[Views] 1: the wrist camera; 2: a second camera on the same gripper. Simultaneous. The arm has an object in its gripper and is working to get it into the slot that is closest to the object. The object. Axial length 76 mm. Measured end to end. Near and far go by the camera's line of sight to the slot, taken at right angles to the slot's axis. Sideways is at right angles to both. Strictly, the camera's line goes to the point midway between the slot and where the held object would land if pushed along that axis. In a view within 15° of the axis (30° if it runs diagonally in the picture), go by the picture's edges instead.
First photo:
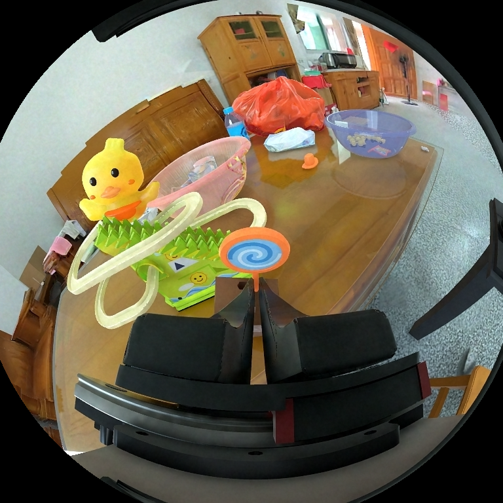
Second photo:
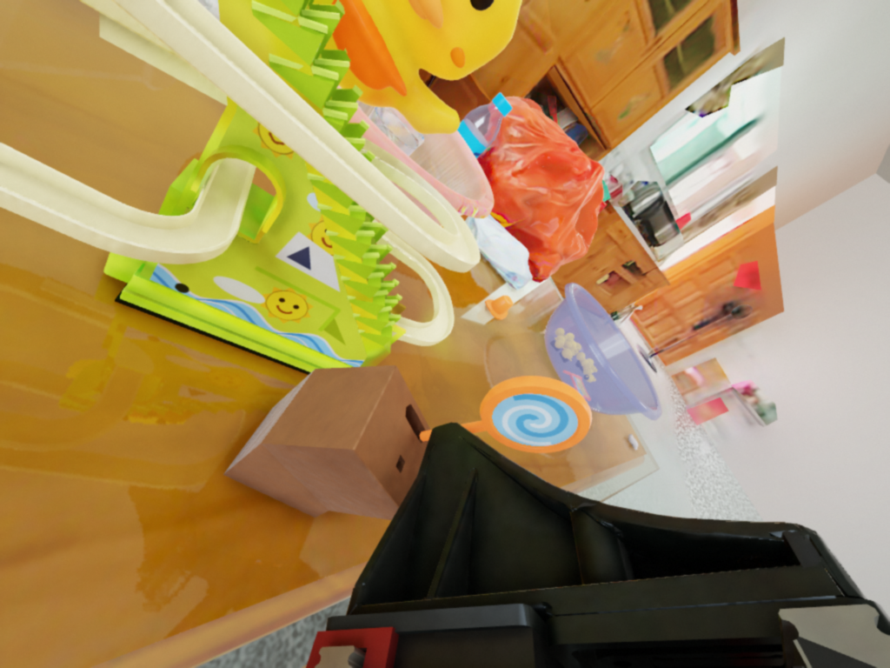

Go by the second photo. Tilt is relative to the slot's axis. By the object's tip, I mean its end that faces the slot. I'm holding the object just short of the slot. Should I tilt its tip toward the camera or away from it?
Toward the camera.

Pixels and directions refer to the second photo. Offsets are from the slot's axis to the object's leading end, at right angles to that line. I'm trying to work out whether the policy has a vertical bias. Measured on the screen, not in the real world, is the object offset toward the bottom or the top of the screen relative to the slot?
Bottom

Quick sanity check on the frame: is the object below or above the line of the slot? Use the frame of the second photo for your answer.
Below

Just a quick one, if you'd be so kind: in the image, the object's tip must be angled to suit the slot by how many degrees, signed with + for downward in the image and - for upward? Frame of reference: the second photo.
-10°

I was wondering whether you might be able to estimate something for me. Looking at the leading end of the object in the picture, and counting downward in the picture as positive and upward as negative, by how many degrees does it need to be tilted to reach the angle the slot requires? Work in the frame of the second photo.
-10°

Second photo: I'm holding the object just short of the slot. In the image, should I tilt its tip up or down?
Up
